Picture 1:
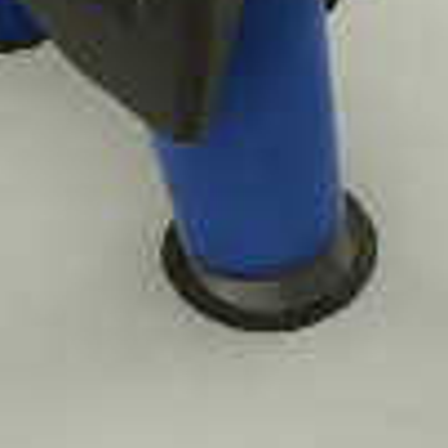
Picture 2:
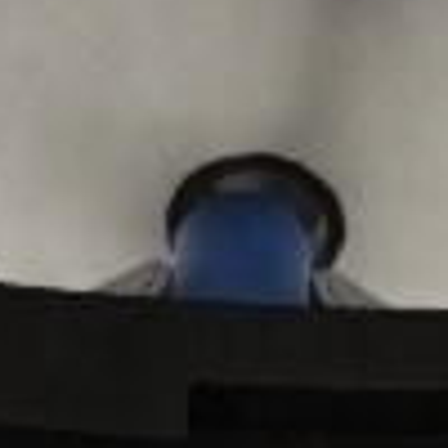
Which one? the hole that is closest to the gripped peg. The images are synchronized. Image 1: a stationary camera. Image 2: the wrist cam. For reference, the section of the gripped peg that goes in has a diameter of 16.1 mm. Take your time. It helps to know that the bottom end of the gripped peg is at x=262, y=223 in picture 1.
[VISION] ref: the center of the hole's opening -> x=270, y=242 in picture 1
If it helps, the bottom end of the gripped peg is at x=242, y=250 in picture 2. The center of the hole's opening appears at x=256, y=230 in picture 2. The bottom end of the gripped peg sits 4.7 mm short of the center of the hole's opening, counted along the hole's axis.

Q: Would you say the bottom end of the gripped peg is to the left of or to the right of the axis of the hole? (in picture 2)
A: left

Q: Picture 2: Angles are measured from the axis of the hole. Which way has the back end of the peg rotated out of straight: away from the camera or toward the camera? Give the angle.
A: Toward the camera, 10°

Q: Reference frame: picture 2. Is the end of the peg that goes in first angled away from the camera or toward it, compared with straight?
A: away
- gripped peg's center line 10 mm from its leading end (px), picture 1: x=245, y=141
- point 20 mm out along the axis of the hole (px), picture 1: x=269, y=88
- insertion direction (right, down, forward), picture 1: [0.03, 0.54, 0.84]
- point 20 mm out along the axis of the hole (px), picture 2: x=253, y=318
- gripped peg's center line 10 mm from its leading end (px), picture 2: x=240, y=281
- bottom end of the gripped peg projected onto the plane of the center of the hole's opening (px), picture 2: x=243, y=230
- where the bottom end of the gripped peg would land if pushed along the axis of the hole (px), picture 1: x=263, y=253

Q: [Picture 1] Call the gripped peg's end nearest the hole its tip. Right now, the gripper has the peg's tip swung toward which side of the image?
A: Right

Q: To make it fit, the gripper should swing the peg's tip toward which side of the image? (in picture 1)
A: Left
